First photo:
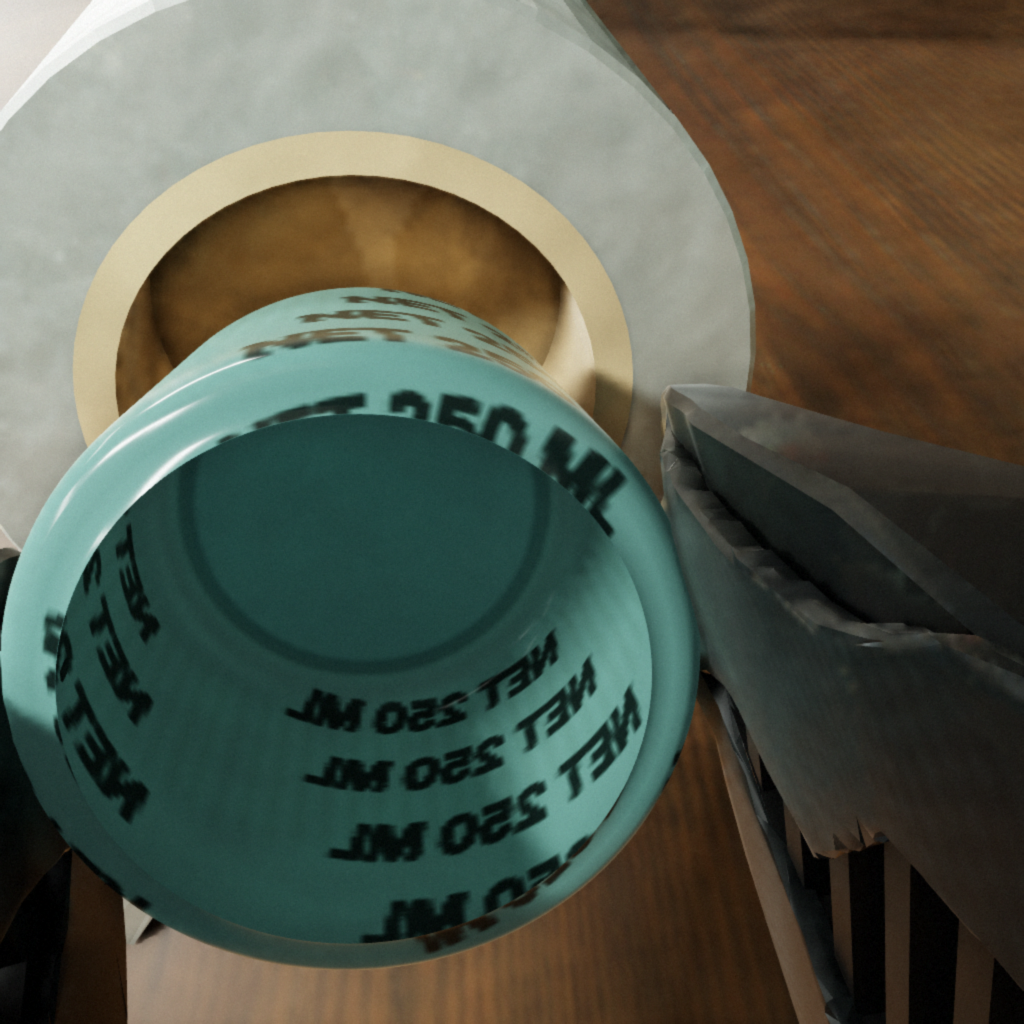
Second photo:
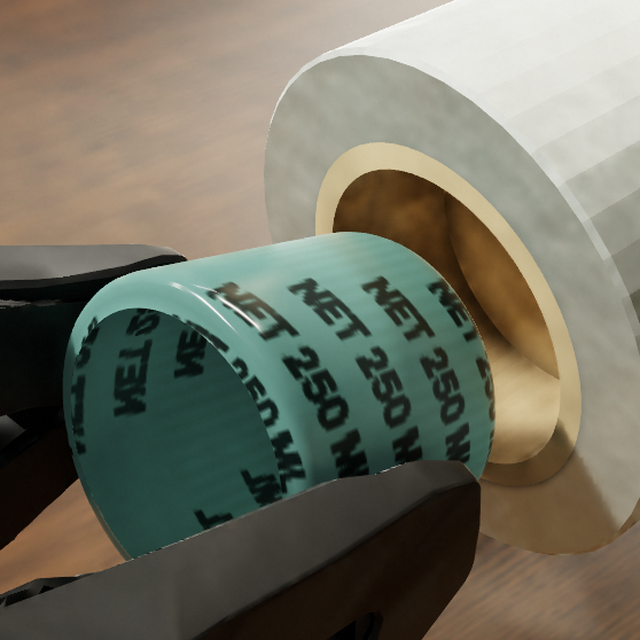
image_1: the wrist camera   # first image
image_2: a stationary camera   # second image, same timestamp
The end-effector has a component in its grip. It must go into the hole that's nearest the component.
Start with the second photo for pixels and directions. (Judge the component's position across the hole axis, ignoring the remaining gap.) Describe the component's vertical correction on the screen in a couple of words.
Move it up
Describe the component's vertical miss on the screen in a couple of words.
Too far down
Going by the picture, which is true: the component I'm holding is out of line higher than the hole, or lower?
lower
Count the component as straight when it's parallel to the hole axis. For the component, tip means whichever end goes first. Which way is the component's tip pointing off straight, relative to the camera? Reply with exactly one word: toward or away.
away
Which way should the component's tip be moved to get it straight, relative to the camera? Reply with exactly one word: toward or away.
toward
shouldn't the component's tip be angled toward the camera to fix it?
yes
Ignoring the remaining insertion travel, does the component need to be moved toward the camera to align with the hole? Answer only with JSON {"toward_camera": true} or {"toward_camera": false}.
{"toward_camera": true}
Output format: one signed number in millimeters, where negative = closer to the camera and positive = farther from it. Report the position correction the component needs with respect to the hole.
-4
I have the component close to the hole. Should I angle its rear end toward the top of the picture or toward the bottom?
Bottom
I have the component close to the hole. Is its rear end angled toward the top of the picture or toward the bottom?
Top
